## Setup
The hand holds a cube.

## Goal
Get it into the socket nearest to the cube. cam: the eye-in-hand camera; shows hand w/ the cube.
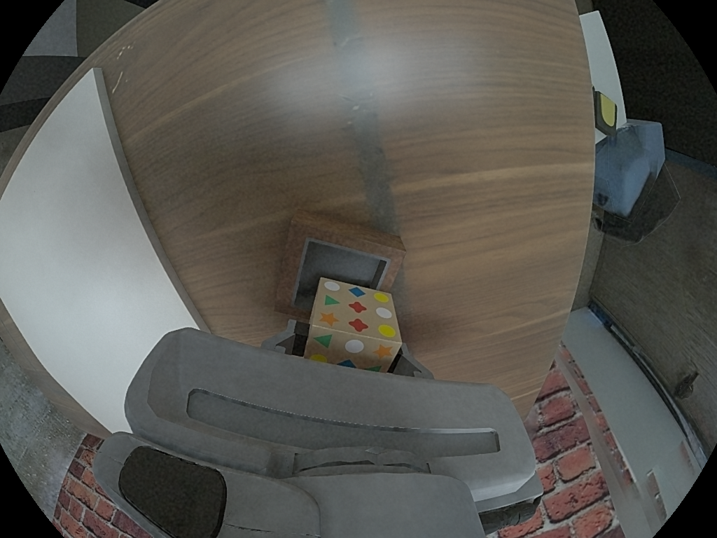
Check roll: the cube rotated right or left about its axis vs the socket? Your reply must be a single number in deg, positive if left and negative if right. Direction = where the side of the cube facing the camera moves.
1
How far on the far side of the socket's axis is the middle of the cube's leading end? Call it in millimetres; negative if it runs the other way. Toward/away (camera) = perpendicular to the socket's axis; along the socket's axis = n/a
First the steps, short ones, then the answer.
Leading end at (347, 313), socket at (338, 284)
Gap along the axis ≈ 1.8 mm
Pushed straight in, it lands at (347, 312)
Its miss has a component of 27.4 px away from the camera
Scale that way ≈ 1.07 px/mm
Offset = 27.4 / 1.07 = 25.6 mm
Answer: 25.6
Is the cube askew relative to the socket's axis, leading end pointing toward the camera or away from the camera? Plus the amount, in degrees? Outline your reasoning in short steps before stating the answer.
If it were straight, the cube would be seen about 39° from end-on
It's seen about 38° from end-on
Its rear end leans 39 - 38 = 1° toward the camera, so its leading end points away from the camera
Answer: away, 1 deg
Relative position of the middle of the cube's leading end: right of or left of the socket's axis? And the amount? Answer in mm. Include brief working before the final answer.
Leading end at (347, 313), socket at (338, 284)
Gap along the axis ≈ 1.8 mm
Pushed straight in, it lands at (347, 312)
Its miss has a component of 9.6 px right
Scale that way ≈ 1.32 px/mm
Offset = 9.6 / 1.32 = 7.3 mm
Answer: right, 7.3 mm
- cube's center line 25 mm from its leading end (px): (346, 335)
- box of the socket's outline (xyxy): [293, 240, 387, 320]
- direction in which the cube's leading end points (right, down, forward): [-0.03, -0.47, 0.88]
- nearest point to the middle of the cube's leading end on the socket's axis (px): (337, 285)
